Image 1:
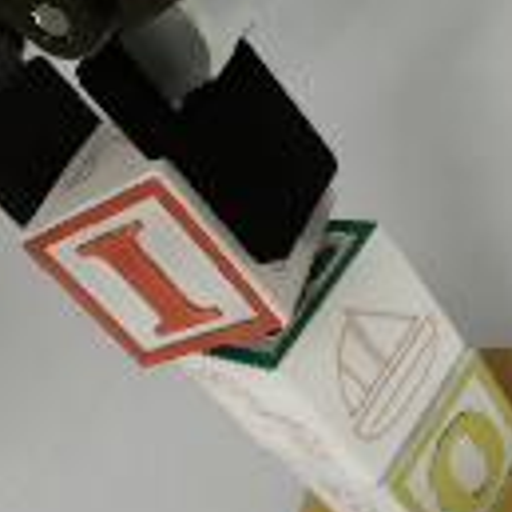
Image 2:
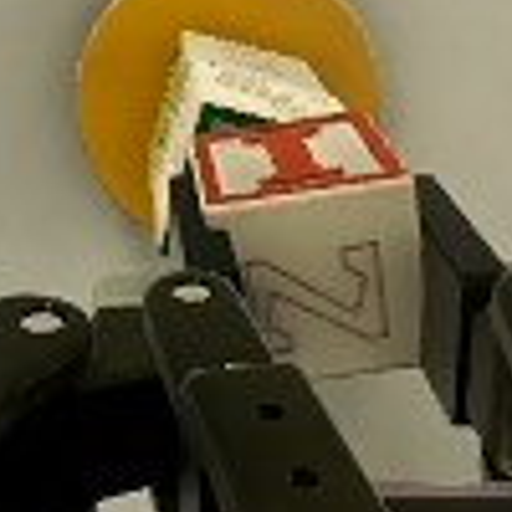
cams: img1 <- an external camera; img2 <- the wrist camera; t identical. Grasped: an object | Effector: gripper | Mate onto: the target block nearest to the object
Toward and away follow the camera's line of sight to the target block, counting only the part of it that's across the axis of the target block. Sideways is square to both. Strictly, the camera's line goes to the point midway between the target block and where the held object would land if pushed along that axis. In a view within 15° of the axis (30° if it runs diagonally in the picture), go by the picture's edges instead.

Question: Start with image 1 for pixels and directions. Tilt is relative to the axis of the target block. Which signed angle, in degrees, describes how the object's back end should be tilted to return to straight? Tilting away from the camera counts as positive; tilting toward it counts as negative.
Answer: -3°
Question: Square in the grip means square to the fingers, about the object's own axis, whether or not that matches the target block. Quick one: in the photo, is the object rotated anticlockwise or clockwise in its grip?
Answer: It's rotated anticlockwise in its grip.
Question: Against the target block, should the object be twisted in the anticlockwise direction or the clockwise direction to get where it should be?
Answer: clockwise
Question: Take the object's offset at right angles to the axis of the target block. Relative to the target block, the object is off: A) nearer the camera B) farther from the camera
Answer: B
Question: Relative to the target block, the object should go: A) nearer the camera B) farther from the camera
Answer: A
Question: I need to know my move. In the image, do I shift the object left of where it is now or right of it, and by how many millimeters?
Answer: Right of it, 2.7 mm
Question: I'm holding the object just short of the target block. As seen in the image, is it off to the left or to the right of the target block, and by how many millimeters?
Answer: To the left, 2.7 mm
